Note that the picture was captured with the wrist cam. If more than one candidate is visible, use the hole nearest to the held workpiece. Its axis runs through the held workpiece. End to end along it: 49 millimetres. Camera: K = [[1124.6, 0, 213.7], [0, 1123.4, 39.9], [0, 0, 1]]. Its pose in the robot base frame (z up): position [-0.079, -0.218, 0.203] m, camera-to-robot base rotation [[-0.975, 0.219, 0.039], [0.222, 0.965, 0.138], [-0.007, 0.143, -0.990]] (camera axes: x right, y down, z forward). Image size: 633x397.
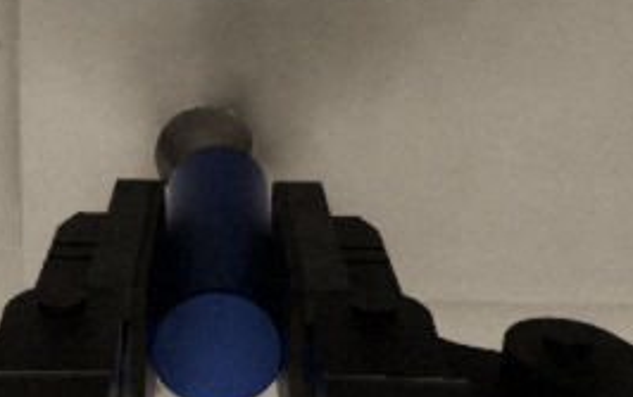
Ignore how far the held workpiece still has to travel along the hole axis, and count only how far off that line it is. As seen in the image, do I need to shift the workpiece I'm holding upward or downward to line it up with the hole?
upward
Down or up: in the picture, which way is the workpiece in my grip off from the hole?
down
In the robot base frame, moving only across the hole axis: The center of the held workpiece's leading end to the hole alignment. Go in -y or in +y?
-y
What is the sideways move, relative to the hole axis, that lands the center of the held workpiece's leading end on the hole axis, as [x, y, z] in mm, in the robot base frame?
[1.2, -4.4, 0.0]
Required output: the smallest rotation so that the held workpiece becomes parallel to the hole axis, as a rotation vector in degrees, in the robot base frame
[7, -1, 0]
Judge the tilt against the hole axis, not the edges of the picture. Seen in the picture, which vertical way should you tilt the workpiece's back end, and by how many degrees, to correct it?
Up, 7°
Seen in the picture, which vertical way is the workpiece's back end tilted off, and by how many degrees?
Down, 7°
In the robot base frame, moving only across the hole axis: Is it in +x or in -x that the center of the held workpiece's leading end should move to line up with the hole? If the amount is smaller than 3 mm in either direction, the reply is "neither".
neither
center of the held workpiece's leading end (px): (218, 191)
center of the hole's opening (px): (205, 155)
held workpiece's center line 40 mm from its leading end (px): (217, 313)
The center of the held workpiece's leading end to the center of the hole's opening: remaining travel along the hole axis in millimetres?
Can't tell exactly when looking along the axis: about 3 to 23 mm. A look from the side would settle it.
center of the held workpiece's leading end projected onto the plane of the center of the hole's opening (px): (218, 178)
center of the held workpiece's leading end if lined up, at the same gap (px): (205, 166)
